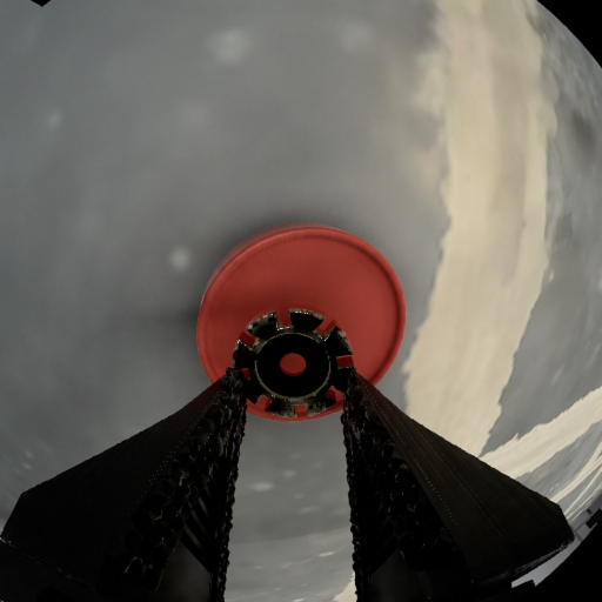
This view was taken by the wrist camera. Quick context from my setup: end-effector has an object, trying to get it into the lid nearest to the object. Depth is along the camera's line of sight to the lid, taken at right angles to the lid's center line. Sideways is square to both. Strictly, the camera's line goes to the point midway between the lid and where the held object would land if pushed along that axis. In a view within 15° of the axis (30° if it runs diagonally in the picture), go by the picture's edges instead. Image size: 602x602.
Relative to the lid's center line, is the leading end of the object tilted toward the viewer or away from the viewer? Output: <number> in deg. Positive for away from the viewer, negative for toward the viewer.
+11
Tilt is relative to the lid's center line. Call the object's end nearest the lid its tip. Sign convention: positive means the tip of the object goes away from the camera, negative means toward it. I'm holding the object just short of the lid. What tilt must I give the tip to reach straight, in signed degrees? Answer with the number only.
-11
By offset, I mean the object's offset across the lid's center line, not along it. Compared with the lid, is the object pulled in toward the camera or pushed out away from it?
Pulled in
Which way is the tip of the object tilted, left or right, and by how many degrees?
Right, 10 degrees
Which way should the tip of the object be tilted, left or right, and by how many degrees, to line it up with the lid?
Left, 10 degrees
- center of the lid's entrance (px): [309, 340]
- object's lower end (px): [293, 358]
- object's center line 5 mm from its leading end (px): [292, 365]
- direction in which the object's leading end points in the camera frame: [0.01, -0.26, 0.97]
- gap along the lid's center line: 26.1 mm
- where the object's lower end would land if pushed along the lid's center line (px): [281, 324]
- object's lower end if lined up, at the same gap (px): [327, 375]
